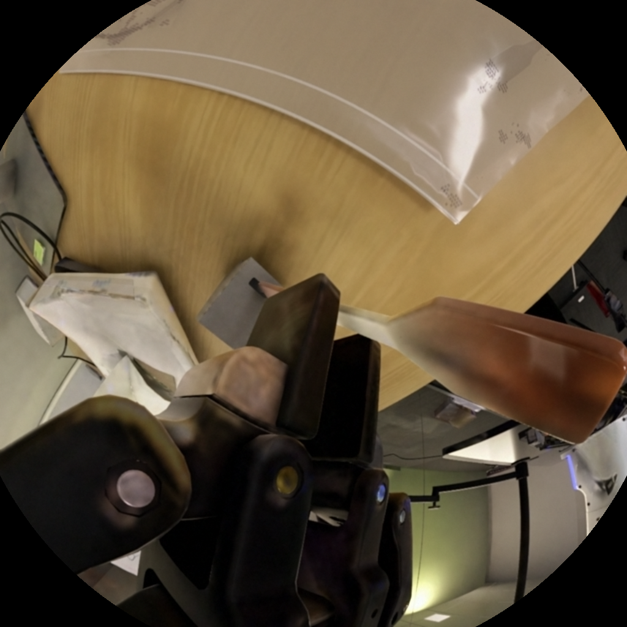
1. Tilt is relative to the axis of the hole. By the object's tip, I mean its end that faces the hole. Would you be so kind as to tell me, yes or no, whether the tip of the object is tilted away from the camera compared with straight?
Yes

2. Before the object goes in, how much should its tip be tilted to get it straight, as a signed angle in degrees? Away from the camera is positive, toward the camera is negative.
-5°

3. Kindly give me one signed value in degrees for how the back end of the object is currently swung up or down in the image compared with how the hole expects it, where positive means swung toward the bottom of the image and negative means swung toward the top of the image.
+7°

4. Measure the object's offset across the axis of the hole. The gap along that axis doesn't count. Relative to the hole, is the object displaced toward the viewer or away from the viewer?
Away from the viewer

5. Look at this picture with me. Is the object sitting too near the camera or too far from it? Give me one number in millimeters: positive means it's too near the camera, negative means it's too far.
-1.9 mm

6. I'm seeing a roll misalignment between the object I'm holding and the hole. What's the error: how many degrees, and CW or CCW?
11° CW

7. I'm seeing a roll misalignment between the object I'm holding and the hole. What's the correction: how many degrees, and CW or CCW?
11° CCW

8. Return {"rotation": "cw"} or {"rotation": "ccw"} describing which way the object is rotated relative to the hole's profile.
{"rotation": "cw"}

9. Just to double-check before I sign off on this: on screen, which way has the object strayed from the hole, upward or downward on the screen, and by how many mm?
Downward, 1.6 mm

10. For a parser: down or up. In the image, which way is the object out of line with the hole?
down

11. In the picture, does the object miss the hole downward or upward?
It misses downward in the picture.

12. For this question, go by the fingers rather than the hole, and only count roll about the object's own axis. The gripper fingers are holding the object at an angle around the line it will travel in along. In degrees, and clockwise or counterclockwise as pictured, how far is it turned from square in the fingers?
10 degrees, clockwise

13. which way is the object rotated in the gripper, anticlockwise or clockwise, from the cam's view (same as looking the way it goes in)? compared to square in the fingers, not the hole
clockwise
